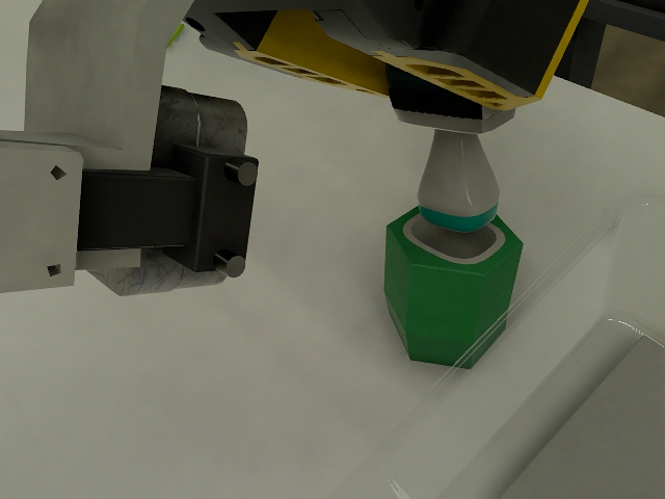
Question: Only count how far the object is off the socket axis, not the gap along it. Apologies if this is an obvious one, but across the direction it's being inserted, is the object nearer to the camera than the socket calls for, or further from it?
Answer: further

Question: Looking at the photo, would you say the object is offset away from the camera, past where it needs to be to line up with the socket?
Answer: Yes

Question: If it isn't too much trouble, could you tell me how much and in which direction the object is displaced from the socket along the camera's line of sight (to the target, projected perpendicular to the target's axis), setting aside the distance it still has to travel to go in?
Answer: 5.2 mm away from the camera

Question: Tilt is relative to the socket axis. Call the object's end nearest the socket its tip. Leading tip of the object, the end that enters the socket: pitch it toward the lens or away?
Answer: Away

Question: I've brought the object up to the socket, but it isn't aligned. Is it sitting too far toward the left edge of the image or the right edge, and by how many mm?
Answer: The right edge, 1.3 mm

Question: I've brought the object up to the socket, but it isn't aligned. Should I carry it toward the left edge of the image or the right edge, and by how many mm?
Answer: The left edge, 1.3 mm

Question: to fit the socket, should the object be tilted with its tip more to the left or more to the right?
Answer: left
